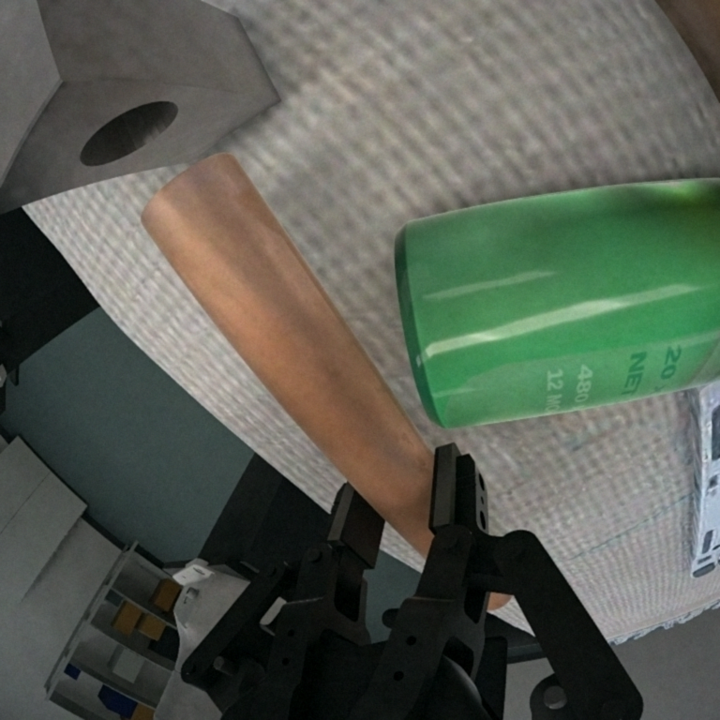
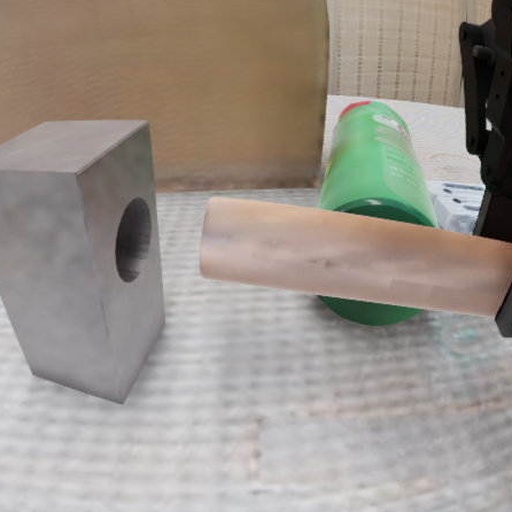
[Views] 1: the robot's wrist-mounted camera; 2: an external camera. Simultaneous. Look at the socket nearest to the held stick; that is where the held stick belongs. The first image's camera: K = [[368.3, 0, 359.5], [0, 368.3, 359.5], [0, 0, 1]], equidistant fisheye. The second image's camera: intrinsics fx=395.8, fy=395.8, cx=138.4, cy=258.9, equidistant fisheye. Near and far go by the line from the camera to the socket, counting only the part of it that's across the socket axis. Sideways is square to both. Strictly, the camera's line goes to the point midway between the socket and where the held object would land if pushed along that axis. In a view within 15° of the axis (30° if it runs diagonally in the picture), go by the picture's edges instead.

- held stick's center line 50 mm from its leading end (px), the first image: x=289, y=333
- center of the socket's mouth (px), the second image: x=134, y=240
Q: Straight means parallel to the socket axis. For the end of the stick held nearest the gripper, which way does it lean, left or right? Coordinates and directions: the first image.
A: right
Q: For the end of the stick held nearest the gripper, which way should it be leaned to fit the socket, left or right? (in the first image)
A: left
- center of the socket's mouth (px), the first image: x=129, y=134
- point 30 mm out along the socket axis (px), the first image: x=172, y=223
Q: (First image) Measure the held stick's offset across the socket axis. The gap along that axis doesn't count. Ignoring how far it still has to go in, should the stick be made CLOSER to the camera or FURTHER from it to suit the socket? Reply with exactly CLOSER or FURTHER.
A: FURTHER
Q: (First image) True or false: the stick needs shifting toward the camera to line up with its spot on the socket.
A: False
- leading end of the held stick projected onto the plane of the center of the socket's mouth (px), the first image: x=150, y=114
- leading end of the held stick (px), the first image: x=184, y=184
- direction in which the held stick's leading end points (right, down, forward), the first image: [-0.51, -0.75, -0.42]
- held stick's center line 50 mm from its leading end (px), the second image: x=344, y=255
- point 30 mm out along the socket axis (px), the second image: x=218, y=252
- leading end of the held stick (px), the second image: x=205, y=236
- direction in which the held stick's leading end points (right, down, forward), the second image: [-0.96, -0.13, 0.26]
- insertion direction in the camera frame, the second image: [-0.92, -0.15, 0.37]
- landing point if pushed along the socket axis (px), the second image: x=144, y=228
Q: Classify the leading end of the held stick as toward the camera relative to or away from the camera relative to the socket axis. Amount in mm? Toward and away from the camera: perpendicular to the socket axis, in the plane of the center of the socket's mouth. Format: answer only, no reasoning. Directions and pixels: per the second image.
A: away, 8 mm
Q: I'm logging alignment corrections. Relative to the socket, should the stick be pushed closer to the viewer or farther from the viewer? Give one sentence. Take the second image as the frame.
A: It should be pushed closer to the viewer.
